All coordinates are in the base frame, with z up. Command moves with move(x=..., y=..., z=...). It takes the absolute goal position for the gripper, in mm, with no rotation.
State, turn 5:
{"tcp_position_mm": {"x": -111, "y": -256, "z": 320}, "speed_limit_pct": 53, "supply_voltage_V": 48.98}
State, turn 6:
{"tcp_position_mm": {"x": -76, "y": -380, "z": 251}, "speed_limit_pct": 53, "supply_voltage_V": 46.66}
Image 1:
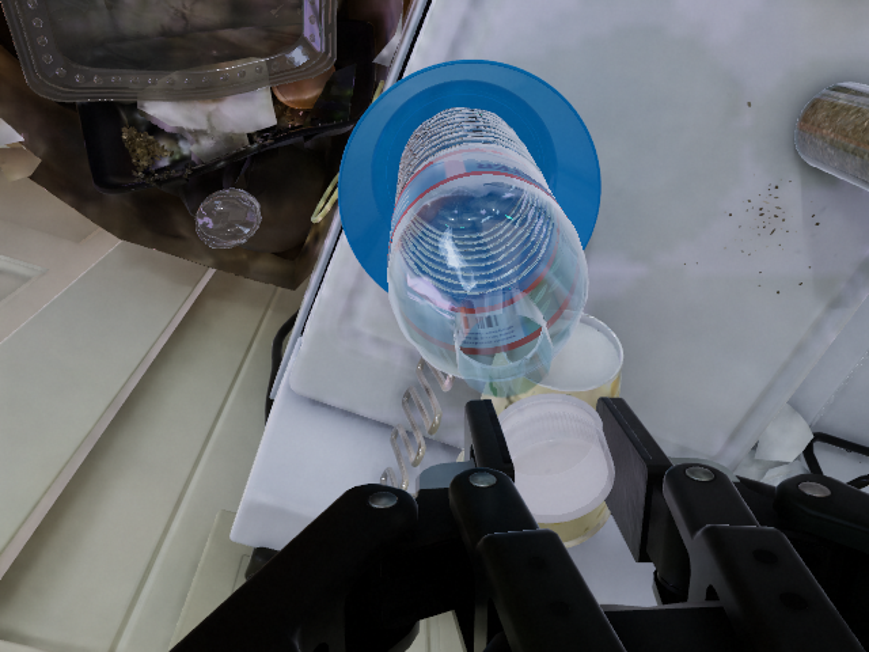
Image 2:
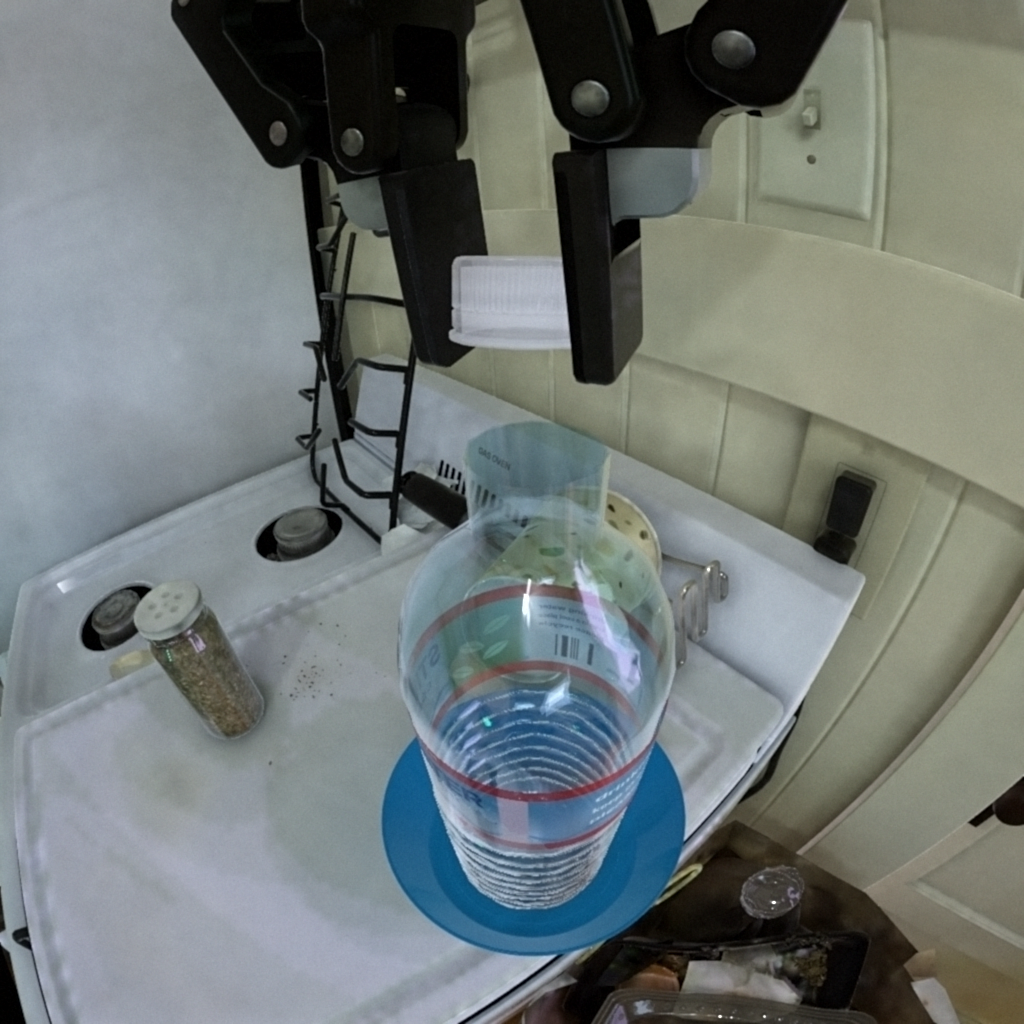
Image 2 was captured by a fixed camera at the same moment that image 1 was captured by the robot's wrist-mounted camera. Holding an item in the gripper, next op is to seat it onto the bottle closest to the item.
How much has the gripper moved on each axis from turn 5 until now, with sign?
{"x": 35, "y": -124, "z": -69}
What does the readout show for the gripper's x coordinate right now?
-76 mm
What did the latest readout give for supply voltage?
46.66 V
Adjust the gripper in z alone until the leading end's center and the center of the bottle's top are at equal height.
move(x=-76, y=-380, z=236)
